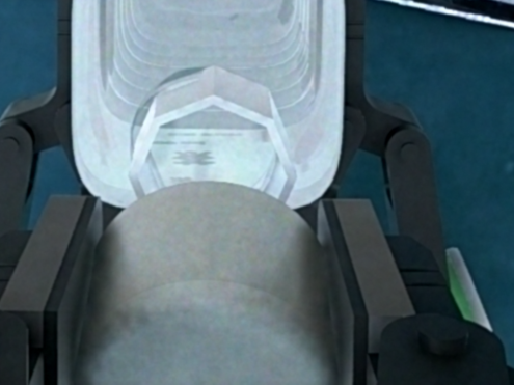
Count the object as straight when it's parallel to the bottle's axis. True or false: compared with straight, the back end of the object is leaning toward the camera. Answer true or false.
false

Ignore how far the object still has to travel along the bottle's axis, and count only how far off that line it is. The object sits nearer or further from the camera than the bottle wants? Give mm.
Further, 5.0 mm.
